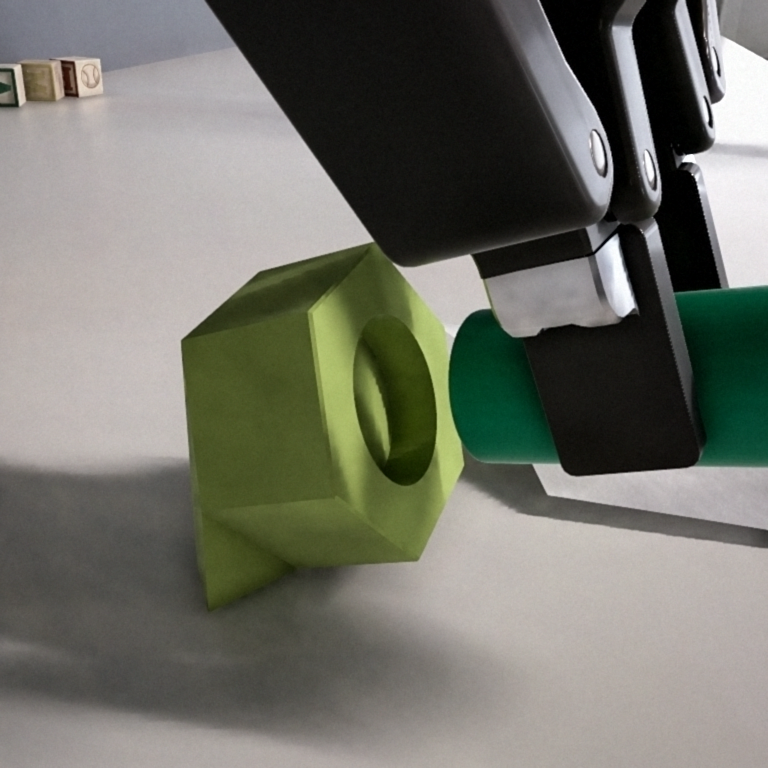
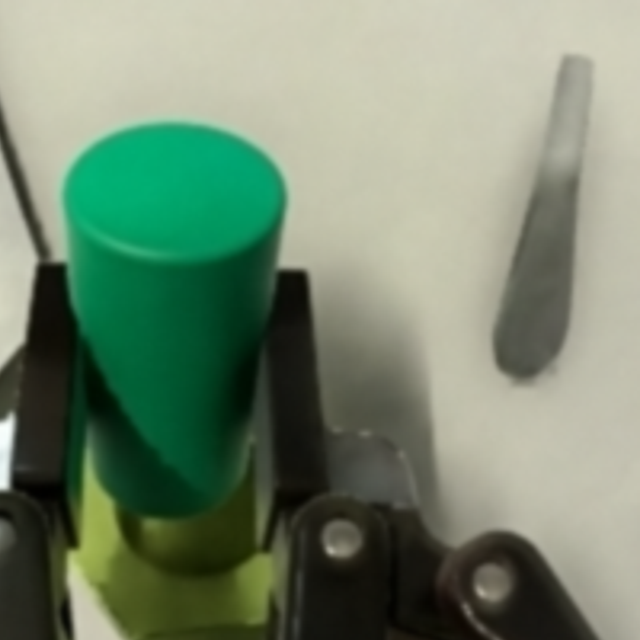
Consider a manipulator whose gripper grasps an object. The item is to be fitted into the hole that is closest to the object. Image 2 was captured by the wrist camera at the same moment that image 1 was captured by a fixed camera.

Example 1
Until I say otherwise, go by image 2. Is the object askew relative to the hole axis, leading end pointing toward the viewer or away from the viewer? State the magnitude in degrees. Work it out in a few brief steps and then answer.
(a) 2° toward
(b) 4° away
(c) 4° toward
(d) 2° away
Leading end at (168, 453)
50 mm back along its center line: (173, 247)
If it were straight, that would be at (135, 268)
The difference has a component of 17.2 px away from the viewer
At about 5.46 px/mm, that's 17.2 / 5.46 = 3.2 mm
Its back end leans asin(3.2 / 50) = 4° that way, so its leading end points toward the viewer
=> c

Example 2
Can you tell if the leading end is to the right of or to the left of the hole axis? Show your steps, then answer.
Leading end at (168, 453), hole at (197, 498)
Gap along the axis ≈ 15.4 mm
Pushed straight in, it lands at (175, 491)
Its miss has a component of 20.2 px to the left
Scale that way ≈ 5.07 px/mm
Offset = 20.2 / 5.07 = 4.0 mm
=> Left

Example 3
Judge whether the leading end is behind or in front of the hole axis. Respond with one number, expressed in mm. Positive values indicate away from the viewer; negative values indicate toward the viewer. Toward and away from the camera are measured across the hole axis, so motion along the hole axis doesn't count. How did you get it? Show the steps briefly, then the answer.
Image 2: leading end at (168, 453), hole at (197, 498)
Image 1: leading end at (481, 386), hole at (398, 399)
Let g be the gap along the axis, d the offset away from image 2's camera, and s the offset to the right in image 2
s ≈ -4.0 mm
In image 2 it looks 8.7 mm out along the axis: 0.44 g + 0.9 d + 0.02 s = 8.7
In image 1 it looks 15.8 mm out along the axis: 0.89 g + 0.23 d - 0.4 s = 15.8
Solving: g = 15.4 mm, d = 2.2 mm
=> 2.2

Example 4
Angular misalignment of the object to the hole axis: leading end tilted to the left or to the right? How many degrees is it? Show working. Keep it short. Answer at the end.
Leading end at (168, 453)
50 mm back along its center line: (173, 247)
If it were straight, that would be at (135, 268)
The difference has a component of 40.6 px to the right
At about 7.49 px/mm, that's 40.6 / 7.49 = 5.4 mm
Its back end leans asin(5.4 / 50) = 6° that way, so its leading end points to the left
=> 6° left
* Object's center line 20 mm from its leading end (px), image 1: (584, 382)
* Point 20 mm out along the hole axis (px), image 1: (495, 383)
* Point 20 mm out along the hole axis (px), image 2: (190, 448)
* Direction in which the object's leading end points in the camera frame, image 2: [-0.09, 0.62, 0.78]
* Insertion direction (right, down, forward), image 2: [0.00, 0.56, 0.83]
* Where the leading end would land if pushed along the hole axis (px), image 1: (409, 397)
